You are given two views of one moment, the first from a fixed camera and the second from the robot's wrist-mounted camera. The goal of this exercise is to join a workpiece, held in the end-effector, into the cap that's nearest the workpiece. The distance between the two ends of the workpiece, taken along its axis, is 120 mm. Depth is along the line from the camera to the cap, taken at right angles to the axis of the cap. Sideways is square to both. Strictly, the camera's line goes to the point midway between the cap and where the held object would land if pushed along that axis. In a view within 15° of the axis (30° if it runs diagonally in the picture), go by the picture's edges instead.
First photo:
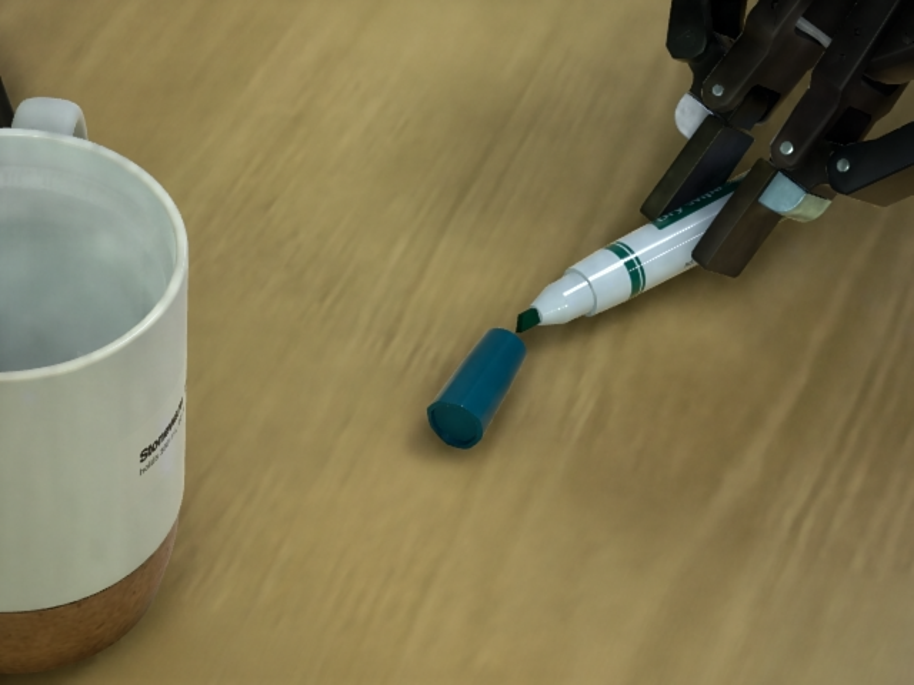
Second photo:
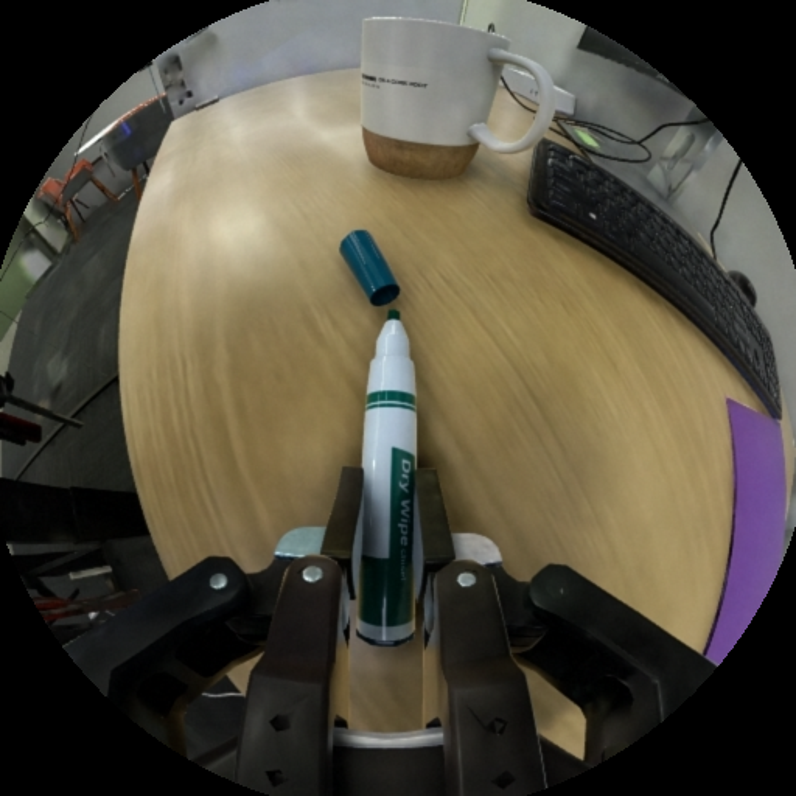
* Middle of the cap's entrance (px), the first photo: (504, 346)
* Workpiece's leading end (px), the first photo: (516, 328)
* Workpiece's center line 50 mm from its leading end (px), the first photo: (644, 262)
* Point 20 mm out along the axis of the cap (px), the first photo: (532, 304)
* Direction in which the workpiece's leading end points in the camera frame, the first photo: [-0.77, 0.40, -0.49]
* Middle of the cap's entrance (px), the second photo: (385, 295)
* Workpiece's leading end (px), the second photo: (392, 309)
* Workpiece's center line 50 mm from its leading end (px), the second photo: (388, 435)
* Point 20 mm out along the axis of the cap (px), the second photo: (406, 333)
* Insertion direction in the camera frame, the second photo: [-0.42, -0.87, 0.25]
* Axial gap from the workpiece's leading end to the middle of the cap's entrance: 7.9 mm
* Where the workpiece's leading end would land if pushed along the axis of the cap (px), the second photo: (384, 294)
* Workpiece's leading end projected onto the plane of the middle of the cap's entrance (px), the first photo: (505, 345)
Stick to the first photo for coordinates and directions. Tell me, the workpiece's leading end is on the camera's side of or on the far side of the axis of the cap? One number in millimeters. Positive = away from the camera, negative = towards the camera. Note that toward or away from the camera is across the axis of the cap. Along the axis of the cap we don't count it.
-0.6
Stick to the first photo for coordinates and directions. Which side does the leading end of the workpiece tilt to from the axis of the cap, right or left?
Left
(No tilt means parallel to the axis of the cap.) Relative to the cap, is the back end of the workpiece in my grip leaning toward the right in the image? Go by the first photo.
Yes
